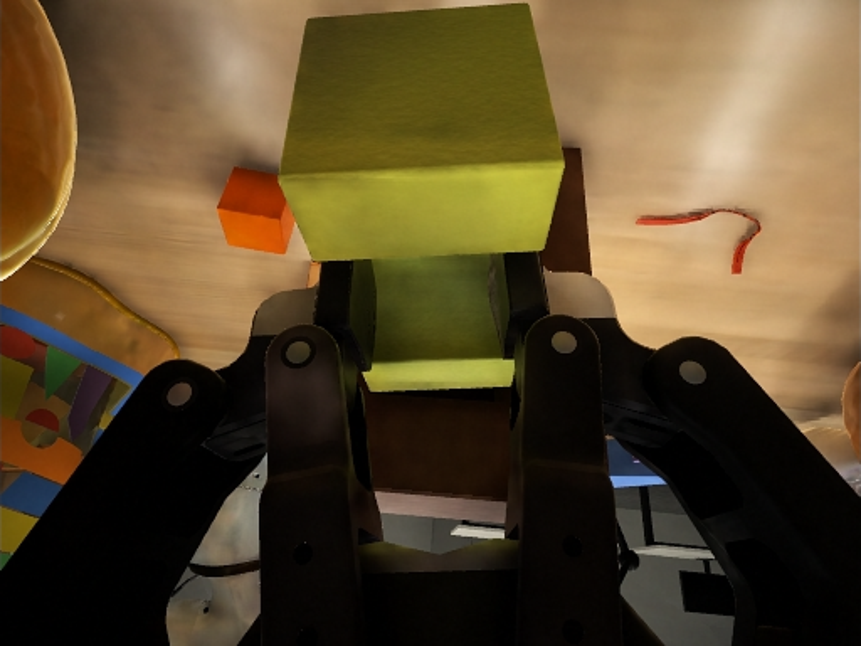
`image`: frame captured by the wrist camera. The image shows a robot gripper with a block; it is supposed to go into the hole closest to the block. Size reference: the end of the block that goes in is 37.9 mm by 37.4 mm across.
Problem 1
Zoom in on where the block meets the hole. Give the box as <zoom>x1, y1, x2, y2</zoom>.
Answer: <zoom>220, 80, 730, 590</zoom>
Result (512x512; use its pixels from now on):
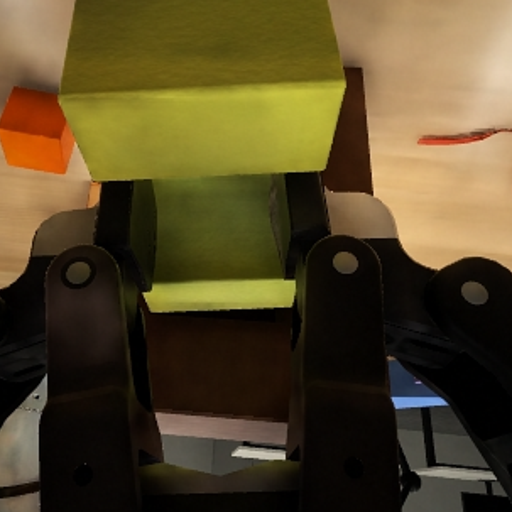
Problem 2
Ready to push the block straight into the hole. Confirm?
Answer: Not yet. Twist the block 6° clockwise, as seen from its rear end. Shift the block 2.1 mm farther from the camera. Then push it straight in.
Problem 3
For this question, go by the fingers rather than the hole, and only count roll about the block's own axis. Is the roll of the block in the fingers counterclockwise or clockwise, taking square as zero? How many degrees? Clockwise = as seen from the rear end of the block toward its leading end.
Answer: 0°
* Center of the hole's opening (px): (219, 257)
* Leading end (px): (219, 247)
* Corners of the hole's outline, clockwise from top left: (165, 200), (285, 206), (283, 322), (147, 314)
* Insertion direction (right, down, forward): [0.05, 0.48, 0.87]
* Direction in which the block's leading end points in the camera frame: [0.06, 0.49, 0.87]
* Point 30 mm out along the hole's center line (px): (215, 201)
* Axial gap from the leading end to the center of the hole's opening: 9.8 mm
